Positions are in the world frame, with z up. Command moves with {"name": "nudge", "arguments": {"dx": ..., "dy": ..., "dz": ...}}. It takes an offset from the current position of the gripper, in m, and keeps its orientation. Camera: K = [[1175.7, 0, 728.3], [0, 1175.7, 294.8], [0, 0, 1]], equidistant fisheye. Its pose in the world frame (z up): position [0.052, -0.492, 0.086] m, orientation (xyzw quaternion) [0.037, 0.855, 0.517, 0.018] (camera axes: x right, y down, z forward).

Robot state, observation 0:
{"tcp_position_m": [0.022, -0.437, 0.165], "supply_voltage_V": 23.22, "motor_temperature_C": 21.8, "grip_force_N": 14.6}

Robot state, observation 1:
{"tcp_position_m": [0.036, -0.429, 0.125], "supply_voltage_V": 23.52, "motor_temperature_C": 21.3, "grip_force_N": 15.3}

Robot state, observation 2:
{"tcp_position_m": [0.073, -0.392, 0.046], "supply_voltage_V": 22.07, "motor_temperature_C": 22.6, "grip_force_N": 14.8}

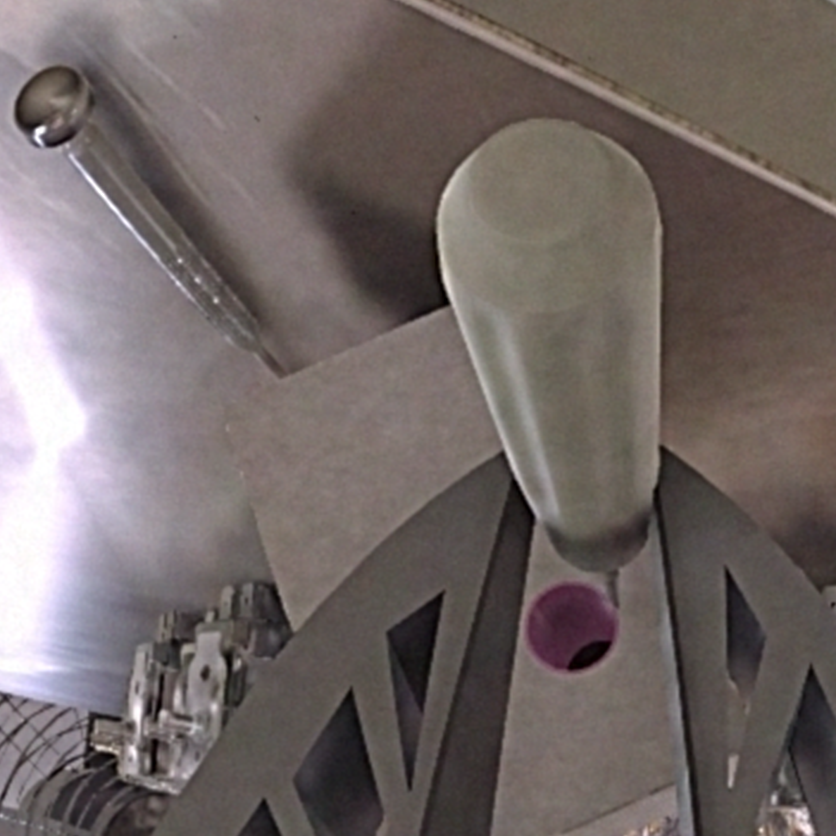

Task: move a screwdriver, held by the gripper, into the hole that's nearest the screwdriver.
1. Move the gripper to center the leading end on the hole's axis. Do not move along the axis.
{"name": "nudge", "arguments": {"dx": 0.006, "dy": 0.000, "dz": 0.003}}

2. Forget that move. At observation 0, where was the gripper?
[0.022, -0.437, 0.165]

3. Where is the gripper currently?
[0.073, -0.392, 0.046]
